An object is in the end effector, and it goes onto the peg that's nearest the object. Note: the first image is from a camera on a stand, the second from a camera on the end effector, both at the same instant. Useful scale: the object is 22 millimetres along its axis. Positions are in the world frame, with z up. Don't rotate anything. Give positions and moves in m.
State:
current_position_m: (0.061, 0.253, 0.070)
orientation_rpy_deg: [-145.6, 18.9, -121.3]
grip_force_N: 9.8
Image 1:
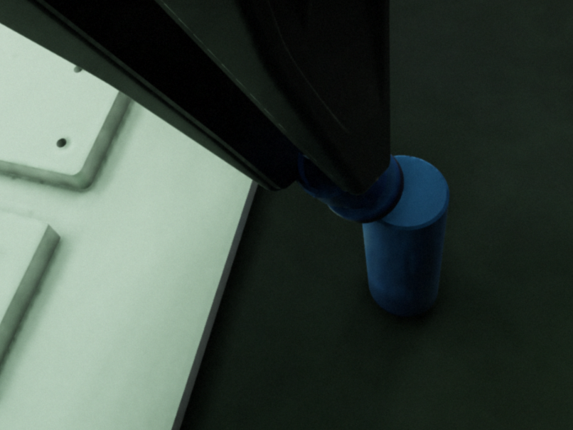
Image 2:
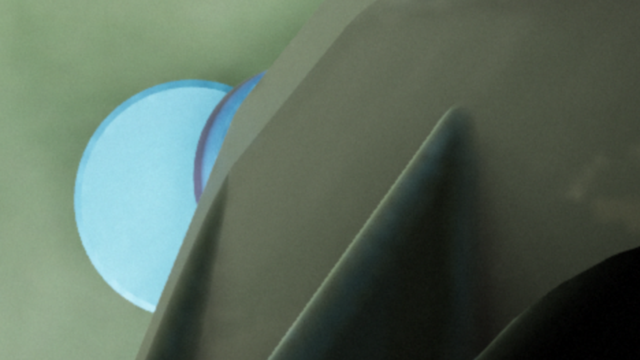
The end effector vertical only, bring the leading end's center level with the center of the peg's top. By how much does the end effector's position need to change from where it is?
(0.000, 0.000, -0.008)
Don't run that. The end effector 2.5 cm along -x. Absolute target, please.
(0.036, 0.253, 0.070)
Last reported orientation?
[-145.6, 18.9, -121.3]
